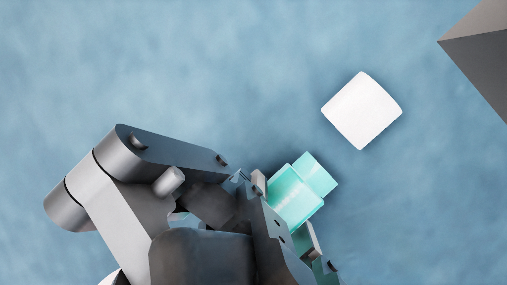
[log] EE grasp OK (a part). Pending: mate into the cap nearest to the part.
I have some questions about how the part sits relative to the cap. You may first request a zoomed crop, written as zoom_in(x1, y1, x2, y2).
zoom_in(240, 50, 430, 240)
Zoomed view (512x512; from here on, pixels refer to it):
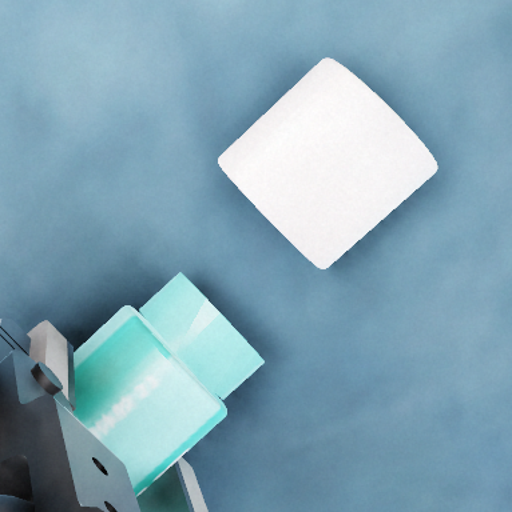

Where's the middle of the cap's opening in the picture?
[268, 215]

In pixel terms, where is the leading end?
[222, 316]

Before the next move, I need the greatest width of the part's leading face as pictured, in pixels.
123 px

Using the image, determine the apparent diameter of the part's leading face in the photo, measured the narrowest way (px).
2 px

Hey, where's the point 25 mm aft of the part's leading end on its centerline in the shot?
[116, 413]

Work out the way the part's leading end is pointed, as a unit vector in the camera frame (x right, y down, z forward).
[0.72, -0.69, -0.08]

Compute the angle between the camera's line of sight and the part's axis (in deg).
89°

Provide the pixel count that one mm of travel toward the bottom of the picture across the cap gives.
6.0

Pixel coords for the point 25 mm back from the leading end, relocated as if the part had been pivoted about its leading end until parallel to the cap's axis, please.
[118, 409]

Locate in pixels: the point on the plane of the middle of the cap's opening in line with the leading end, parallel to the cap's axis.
[299, 246]

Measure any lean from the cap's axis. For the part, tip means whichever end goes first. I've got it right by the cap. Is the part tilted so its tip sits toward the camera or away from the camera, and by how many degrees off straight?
Tip away from the camera, 9°

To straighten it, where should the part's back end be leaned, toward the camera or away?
It should be leaned away from the camera.

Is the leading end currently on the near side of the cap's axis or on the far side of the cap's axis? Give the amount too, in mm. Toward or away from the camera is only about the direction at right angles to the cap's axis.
Hard to tell from this view: probably between 15.0 mm to the near side and 5.0 mm to the far side. I'd look again from closer, or from another side.

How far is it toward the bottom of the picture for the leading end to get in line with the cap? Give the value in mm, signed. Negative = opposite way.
-7.3

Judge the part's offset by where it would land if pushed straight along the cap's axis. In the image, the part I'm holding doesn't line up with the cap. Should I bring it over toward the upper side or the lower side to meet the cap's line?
upper

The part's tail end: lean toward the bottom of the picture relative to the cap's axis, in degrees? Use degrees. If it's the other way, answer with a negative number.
1
